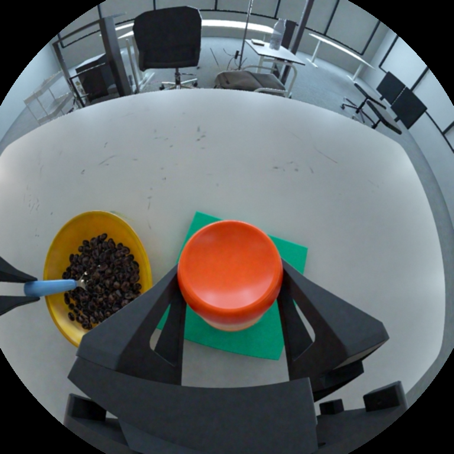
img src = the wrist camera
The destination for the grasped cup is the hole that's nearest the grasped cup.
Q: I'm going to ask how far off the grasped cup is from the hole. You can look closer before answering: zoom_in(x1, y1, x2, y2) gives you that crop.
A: zoom_in(130, 200, 320, 390)
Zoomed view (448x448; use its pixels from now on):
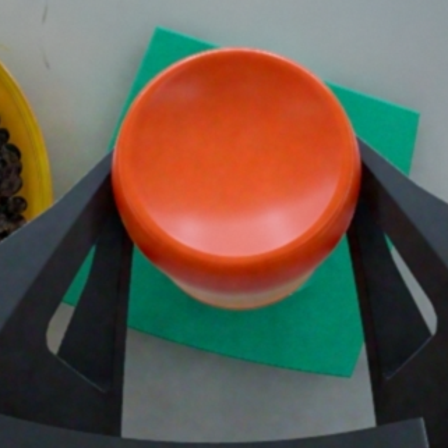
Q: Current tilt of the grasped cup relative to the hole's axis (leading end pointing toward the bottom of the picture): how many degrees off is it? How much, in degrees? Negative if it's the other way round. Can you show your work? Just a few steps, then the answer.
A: Leading end at (239,221)
50 mm back along its center line: (237,191)
If it were straight, that would be at (261,229)
The difference has a component of 37.9 px toward the top of the picture
At about 3.54 px/mm, that's 37.9 / 3.54 = 10.7 mm
Its rear end leans asin(10.7 / 50) = 12° that way, so its leading end points toward the bottom of the picture
Answer: 12
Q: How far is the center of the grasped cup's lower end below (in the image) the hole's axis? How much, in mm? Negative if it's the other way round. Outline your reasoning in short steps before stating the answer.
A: Leading end at (239,221), hole at (266,218)
Gap along the axis ≈ 10.0 mm
Pushed straight in, it lands at (236,220)
Its miss has a component of 1.1 px toward the bottom of the picture
Scale that way ≈ 2.34 px/mm
Offset = 1.1 / 2.34 = 0.5 mm
Answer: 0.5
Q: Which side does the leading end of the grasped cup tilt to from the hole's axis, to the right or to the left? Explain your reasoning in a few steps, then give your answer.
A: Leading end at (239,221)
50 mm back along its center line: (237,191)
If it were straight, that would be at (261,229)
The difference has a component of 22.8 px to the left
At about 3.59 px/mm, that's 22.8 / 3.59 = 6.4 mm
Its rear end leans asin(6.4 / 50) = 7° that way, so its leading end points to the right
Answer: right
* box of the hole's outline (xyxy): [181, 137, 346, 299]
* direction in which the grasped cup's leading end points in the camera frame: [0.03, 0.52, 0.85]
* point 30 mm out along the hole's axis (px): (282,221)
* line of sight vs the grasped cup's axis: 10°
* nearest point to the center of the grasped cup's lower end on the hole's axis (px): (271,219)
